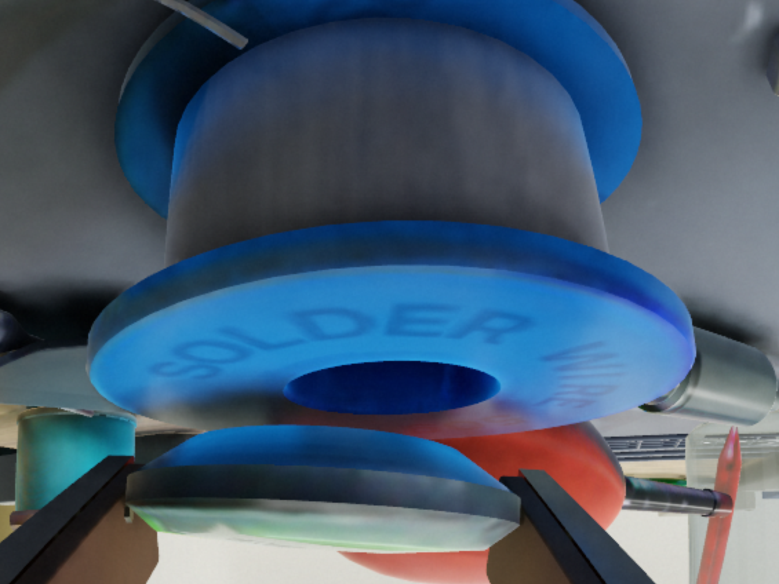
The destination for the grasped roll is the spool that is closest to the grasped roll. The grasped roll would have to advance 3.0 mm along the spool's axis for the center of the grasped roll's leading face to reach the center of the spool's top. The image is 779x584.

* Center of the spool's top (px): [392, 392]
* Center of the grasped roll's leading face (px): [325, 453]
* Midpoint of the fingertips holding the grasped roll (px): [323, 518]
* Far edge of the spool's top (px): [381, 441]
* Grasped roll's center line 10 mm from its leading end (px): [321, 533]
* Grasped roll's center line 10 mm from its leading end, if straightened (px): [326, 533]
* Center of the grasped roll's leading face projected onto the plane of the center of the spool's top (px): [325, 429]
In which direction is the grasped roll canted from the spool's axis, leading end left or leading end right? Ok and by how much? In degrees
Right, 4°
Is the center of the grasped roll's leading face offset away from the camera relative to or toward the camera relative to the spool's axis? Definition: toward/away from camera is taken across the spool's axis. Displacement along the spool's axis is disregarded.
Away
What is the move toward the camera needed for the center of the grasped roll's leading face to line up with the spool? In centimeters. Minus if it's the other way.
+1.88
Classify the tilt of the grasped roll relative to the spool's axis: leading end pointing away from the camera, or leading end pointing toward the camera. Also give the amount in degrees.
Away, 1°
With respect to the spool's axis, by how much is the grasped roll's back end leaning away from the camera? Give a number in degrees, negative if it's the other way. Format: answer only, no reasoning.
-1
